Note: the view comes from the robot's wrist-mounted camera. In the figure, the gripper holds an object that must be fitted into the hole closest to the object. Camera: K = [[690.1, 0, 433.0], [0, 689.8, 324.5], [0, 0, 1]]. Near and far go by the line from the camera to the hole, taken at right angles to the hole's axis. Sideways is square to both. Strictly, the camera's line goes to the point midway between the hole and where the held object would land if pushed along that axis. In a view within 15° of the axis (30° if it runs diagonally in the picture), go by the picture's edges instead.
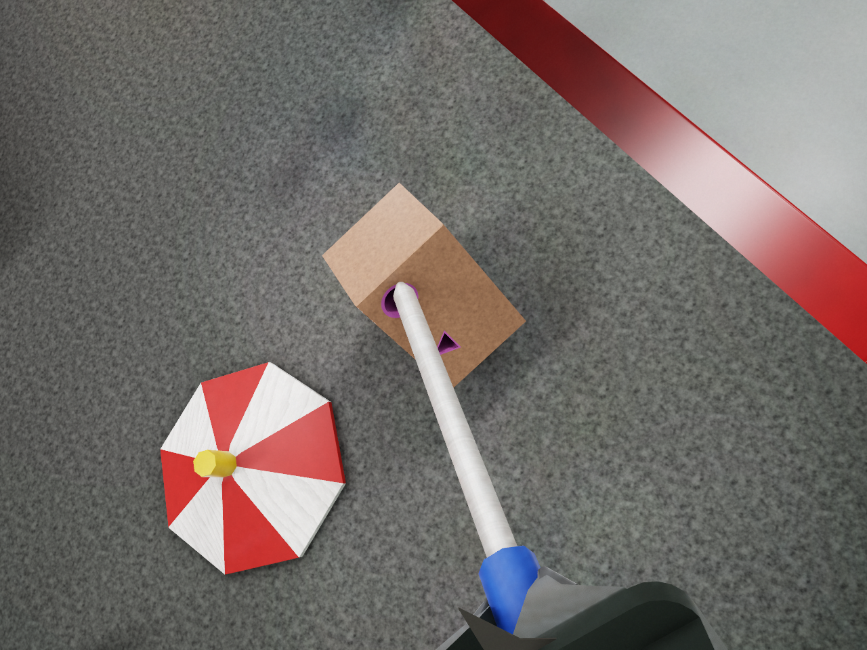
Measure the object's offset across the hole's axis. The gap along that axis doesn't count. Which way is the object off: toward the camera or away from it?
Toward the camera, 7.7 mm.
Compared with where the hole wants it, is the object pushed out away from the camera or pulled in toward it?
Pulled in
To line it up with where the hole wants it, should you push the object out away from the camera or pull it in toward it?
Push out
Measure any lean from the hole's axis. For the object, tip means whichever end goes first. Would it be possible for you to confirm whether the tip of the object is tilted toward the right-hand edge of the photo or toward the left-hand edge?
It is tilted toward the right-hand edge.
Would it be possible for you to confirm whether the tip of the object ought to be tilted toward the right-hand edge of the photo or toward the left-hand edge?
It ought to be tilted toward the left-hand edge.
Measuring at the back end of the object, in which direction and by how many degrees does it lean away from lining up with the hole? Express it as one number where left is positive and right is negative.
+11°
